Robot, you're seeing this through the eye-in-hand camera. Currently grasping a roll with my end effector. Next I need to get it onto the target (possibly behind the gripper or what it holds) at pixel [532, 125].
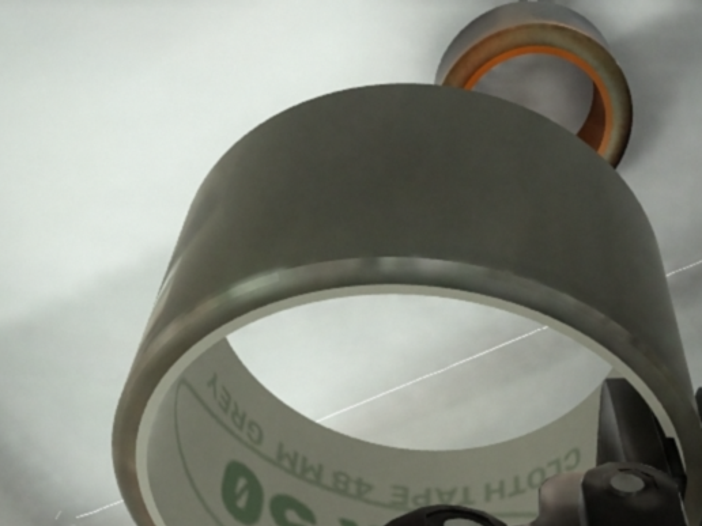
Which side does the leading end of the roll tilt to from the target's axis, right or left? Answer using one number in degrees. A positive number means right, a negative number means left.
2
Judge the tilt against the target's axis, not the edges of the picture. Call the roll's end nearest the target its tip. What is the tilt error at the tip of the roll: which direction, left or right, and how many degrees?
Right, 2°
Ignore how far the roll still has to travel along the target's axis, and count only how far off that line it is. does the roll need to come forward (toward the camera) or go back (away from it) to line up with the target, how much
forward, 5.3 mm
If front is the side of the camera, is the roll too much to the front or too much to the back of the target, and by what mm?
Too much to the back, 5.3 mm.
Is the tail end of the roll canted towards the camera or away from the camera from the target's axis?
Away
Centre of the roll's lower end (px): (424, 303)
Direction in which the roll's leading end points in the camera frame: [0.00, -0.67, 0.74]
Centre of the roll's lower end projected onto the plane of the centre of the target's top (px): (429, 157)
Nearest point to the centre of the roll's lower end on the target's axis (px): (562, 264)
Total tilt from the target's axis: 9°
